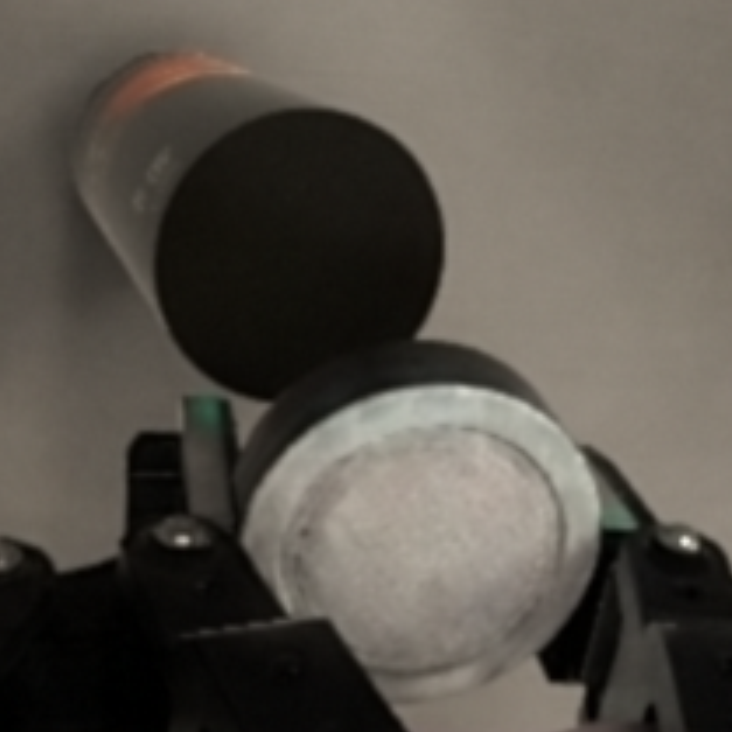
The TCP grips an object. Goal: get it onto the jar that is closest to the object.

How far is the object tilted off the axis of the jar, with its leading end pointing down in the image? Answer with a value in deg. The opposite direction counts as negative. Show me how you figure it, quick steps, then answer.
Leading end at x=402, y=501
10 mm back along its center line: x=419, y=546
If it were straight, that would be at x=434, y=539
The difference has a component of 6.9 px down in the image
At about 8.24 px/mm, that's 6.9 / 8.24 = 0.8 mm
Its rear end leans asin(0.8 / 10) = 5° that way, so its leading end points up in the image
So: -5
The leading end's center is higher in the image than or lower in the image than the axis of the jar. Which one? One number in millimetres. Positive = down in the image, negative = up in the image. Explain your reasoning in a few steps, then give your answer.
Leading end at x=402, y=501, jar at x=304, y=260
Gap along the axis ≈ 29.4 mm
Pushed straight on, it lands at x=325, y=410
Its miss has a component of 151.2 px down in the image
Scale that way ≈ 7.16 px/mm
Offset = 151.2 / 7.16 = 21.1 mm
So: +21.1
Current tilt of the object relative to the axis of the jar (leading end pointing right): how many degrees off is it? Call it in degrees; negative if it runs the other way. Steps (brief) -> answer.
Leading end at x=402, y=501
10 mm back along its center line: x=419, y=546
If it were straight, that would be at x=434, y=539
The difference has a component of 13.5 px left
At about 8.44 px/mm, that's 13.5 / 8.44 = 1.6 mm
Its rear end leans asin(1.6 / 10) = 9° that way, so its leading end points right
So: +9
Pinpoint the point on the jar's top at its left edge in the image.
x=151, y=264
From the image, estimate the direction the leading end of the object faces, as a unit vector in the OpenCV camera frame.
[0.03, -0.40, 0.92]
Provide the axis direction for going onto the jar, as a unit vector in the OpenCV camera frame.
[-0.13, -0.32, 0.94]
